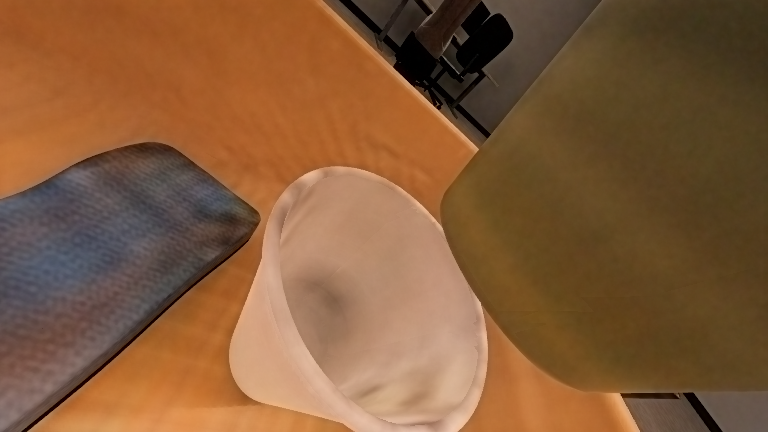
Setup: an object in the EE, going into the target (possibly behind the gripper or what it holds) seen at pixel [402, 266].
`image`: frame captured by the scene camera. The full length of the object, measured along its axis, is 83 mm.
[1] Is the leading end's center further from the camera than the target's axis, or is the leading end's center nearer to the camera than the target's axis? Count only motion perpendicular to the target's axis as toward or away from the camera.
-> Further
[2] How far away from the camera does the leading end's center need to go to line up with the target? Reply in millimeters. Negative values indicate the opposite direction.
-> -4
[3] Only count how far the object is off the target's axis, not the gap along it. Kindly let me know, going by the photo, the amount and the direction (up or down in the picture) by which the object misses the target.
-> Down, 16 mm
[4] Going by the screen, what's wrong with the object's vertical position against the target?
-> It's low
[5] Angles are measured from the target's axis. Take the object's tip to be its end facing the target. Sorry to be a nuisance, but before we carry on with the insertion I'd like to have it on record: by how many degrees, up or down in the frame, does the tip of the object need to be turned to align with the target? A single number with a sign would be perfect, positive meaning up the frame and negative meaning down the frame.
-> +3°
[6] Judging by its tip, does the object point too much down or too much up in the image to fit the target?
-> down
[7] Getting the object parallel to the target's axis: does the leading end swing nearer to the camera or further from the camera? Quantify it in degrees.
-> Further, 1°
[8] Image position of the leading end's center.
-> (508, 271)
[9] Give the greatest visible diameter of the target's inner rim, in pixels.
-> 275 px
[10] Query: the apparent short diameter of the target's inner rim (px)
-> 175 px
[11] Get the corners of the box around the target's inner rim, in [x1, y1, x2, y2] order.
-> [280, 171, 483, 427]
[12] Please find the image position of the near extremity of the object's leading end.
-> (476, 305)
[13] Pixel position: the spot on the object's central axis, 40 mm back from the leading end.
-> (706, 163)
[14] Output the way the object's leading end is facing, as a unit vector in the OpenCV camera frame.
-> [-0.60, 0.60, 0.53]
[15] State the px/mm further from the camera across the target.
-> 1.8
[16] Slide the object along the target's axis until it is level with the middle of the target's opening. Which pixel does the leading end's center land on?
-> (432, 306)
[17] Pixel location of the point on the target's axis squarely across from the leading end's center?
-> (469, 222)
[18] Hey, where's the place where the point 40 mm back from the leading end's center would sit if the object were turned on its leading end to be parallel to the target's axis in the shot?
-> (719, 172)
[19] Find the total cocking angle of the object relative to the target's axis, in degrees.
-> 3°
